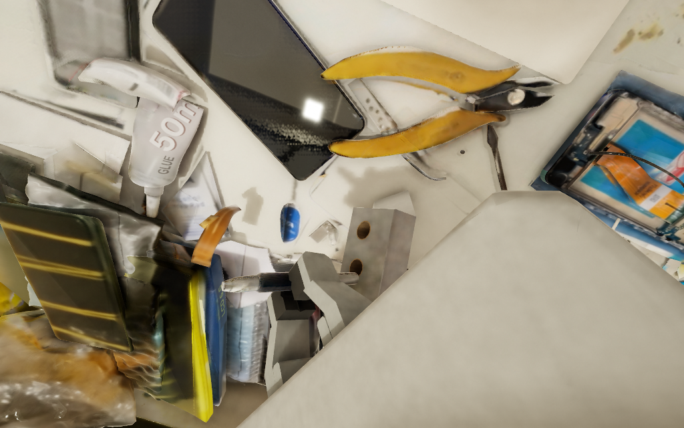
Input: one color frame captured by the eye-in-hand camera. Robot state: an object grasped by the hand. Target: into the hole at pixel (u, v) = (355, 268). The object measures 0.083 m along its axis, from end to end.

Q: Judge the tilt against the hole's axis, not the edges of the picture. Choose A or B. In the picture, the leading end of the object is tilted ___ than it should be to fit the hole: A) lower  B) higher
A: B

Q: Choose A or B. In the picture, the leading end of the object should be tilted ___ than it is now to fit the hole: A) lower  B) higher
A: A

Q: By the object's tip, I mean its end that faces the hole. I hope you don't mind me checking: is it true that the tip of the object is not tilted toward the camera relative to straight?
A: Yes

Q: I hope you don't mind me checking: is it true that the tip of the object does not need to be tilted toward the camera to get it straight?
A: No

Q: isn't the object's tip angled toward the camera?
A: no

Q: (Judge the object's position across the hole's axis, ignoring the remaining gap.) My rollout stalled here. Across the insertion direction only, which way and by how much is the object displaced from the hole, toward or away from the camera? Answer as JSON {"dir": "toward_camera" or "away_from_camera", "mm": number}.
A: {"dir": "toward_camera", "mm": 12.7}

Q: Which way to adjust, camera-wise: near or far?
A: Far.

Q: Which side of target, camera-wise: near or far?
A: Near.

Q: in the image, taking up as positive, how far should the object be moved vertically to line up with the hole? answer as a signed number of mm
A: +6.6 mm
